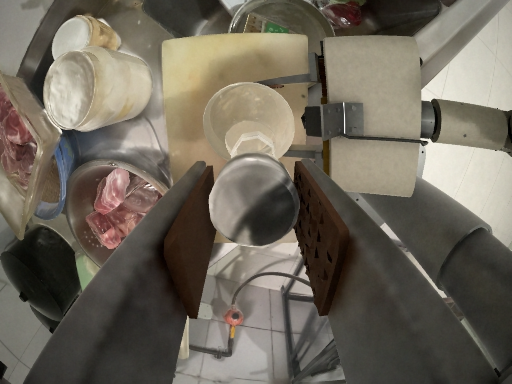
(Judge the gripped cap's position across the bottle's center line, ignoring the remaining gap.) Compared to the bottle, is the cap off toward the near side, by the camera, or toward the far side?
Toward the far side, 3.4 mm.
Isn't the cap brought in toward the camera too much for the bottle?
No
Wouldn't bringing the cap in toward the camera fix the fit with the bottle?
Yes
